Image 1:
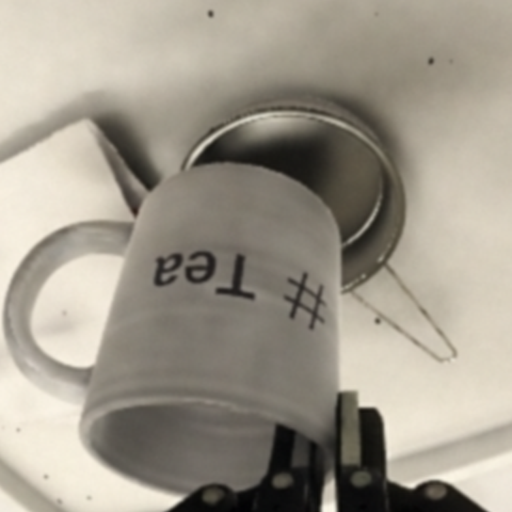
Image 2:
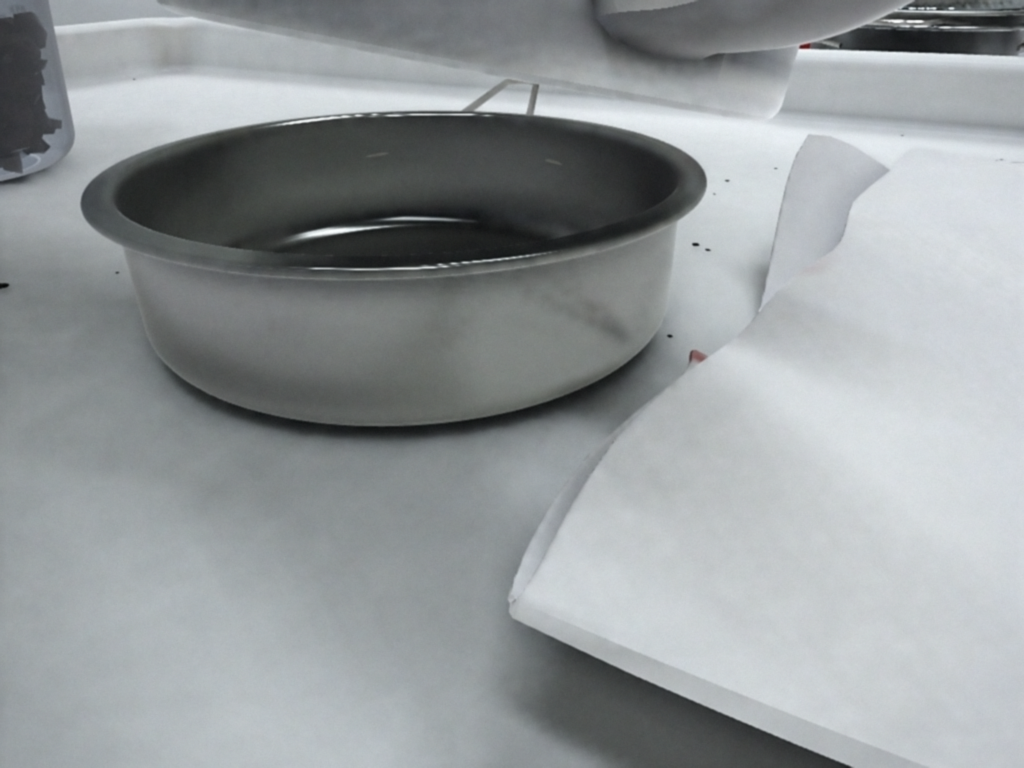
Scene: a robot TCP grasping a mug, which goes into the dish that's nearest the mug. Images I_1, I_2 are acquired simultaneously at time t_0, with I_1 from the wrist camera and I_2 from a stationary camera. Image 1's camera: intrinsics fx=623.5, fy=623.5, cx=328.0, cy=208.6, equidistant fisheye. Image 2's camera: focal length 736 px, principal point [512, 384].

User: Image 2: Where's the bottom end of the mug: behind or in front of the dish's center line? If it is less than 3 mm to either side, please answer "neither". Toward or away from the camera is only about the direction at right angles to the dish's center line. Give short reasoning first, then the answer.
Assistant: Image 2: leading end at [477, 67], dish at [407, 160]
Image 1: leading end at [237, 239], dish at [289, 216]
Let g be the gap along the axis, d the offset away from image 2's camera, and s the offset to the right in image 2
s ≈ 11.3 mm
In image 2 it looks 12.1 mm out along the axis: 0.97 g + 0.22 d - 0.01 s = 12.1
In image 1 it looks -19.6 mm across the axis (right is positive): 0.89 d - 0.46 s = -19.6
Solving: g = 16.3 mm, d = -16.2 mm
=> In front
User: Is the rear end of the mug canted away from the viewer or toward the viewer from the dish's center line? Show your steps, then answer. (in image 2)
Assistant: If it were straight, the mug would be seen about 83° from end-on
It's seen about 89° from end-on
Its rear end leans 89 - 83 = 6° away from the viewer, so its leading end points toward the viewer
=> Away
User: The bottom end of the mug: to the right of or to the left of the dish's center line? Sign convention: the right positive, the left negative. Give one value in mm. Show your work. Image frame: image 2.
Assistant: Leading end at [477, 67], dish at [407, 160]
Gap along the axis ≈ 16.2 mm
Pushed straight in, it lands at [480, 184]
Its miss has a component of 71.5 px to the right
Scale that way ≈ 6.31 px/mm
Offset = 71.5 / 6.31 = 11.3 mm
=> 11.3
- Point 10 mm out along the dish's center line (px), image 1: [287, 229]
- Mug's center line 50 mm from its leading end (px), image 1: [222, 344]
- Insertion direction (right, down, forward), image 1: [-0.01, -0.53, 0.85]
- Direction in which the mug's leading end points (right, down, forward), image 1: [0.01, -0.69, 0.72]
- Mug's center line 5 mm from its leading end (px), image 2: [483, 28]
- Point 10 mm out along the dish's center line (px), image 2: [402, 97]
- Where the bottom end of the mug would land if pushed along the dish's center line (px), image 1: [242, 217]
